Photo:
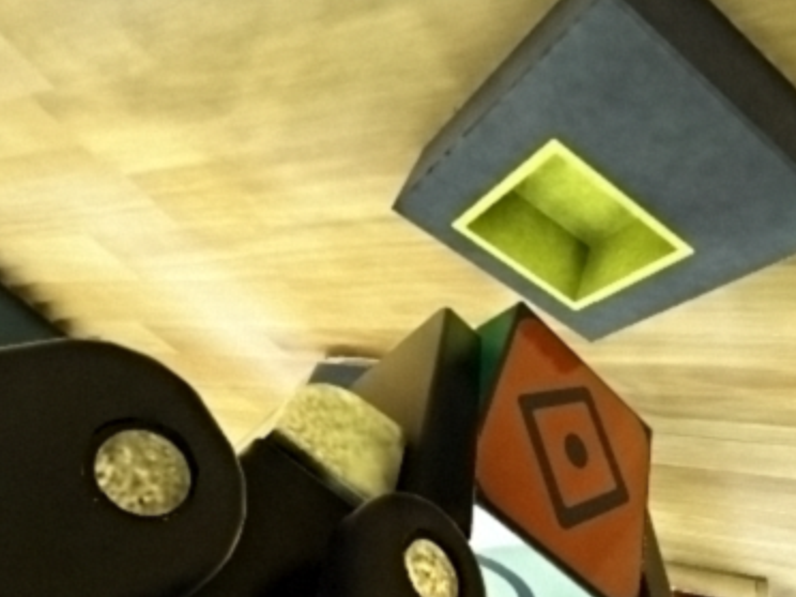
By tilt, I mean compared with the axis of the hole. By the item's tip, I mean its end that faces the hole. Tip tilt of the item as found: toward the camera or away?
As found, the tip is tilted 16.1° away from the camera.

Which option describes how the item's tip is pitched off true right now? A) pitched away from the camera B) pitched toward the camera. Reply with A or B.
A

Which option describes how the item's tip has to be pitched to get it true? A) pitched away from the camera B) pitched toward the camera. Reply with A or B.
B

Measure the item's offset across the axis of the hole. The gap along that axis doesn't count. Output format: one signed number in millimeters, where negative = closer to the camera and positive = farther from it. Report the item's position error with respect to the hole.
-10.4

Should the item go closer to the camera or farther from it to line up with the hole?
Farther

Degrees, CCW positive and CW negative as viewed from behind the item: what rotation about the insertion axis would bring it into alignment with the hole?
6.4°

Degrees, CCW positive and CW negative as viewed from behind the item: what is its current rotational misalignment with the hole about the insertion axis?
-6.4°

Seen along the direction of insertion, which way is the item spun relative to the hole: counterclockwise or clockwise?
It's spun clockwise.
